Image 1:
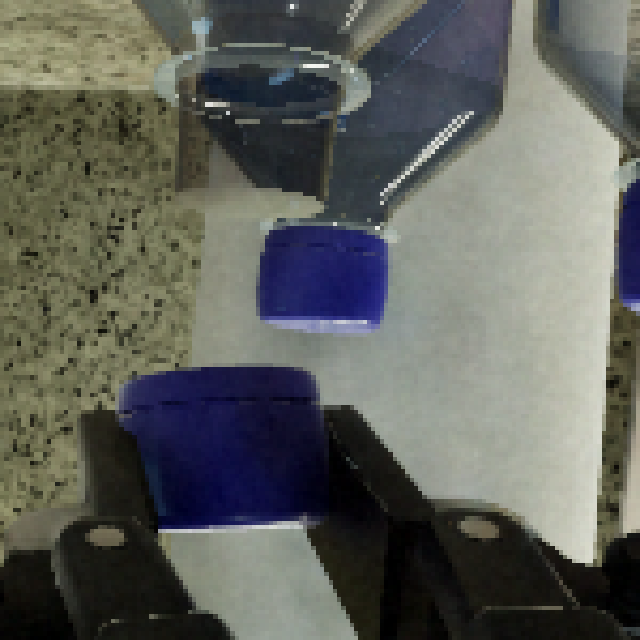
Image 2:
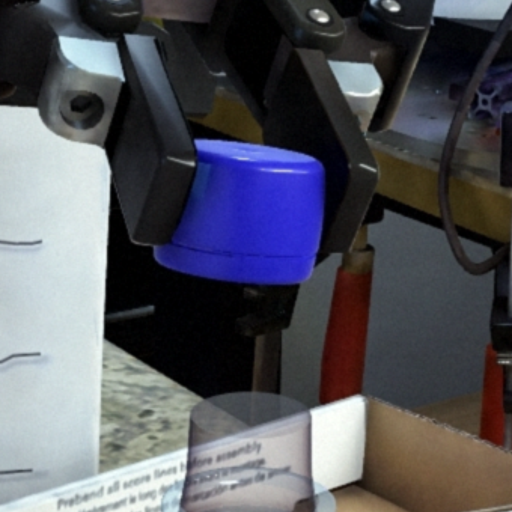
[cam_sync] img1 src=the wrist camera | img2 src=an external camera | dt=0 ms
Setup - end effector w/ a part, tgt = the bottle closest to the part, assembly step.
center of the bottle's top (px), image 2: [250, 414]
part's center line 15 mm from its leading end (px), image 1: [222, 481]
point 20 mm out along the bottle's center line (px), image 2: [253, 313]
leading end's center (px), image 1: [215, 380]
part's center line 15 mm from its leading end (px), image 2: [242, 187]
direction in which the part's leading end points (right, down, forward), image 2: [-0.13, 0.98, 0.17]
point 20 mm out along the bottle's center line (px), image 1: [236, 332]
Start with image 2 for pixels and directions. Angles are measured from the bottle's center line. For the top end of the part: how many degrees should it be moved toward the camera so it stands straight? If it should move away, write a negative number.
+9°
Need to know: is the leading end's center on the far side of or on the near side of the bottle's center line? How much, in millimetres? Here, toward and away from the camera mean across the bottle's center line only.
2.0 mm to the far side
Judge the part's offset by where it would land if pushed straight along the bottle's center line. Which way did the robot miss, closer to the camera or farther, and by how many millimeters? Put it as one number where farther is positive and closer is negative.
+2.0 mm
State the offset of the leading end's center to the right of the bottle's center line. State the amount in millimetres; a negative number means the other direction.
-4.0
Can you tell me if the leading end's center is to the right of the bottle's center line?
no
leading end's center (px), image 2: [232, 268]
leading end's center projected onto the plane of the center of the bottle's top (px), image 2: [229, 409]
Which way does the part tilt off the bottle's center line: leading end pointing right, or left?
left
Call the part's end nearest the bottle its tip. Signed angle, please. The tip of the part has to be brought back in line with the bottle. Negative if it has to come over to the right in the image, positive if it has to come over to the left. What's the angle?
-6°
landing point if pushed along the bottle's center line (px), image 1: [232, 197]
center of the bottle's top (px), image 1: [248, 204]
